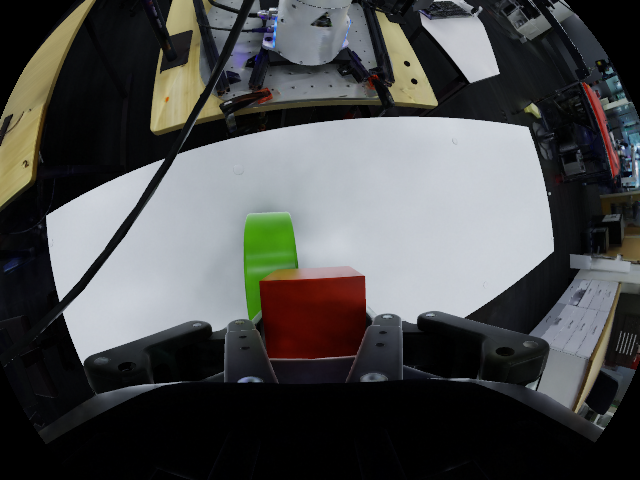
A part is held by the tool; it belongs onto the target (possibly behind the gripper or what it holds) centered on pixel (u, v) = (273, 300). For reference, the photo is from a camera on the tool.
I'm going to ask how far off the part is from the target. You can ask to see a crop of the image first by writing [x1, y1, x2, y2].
[210, 180, 440, 410]
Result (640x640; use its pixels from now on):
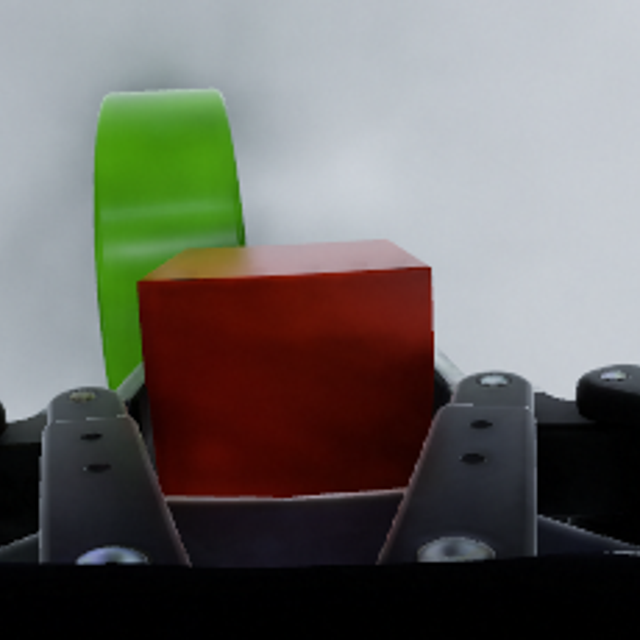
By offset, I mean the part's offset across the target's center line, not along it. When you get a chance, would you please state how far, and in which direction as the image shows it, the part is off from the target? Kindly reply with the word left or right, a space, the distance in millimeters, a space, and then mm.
right 27.9 mm
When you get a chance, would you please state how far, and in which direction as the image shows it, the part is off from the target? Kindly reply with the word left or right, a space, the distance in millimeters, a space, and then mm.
right 27.9 mm
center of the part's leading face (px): [291, 343]
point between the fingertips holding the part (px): [291, 383]
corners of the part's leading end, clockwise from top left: [183, 248], [388, 238], [394, 429], [198, 439]
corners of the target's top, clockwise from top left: [96, 295], [251, 284], [258, 373], [107, 386]
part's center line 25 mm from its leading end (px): [290, 372]
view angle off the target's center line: 14°
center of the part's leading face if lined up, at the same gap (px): [178, 346]
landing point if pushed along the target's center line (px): [283, 333]
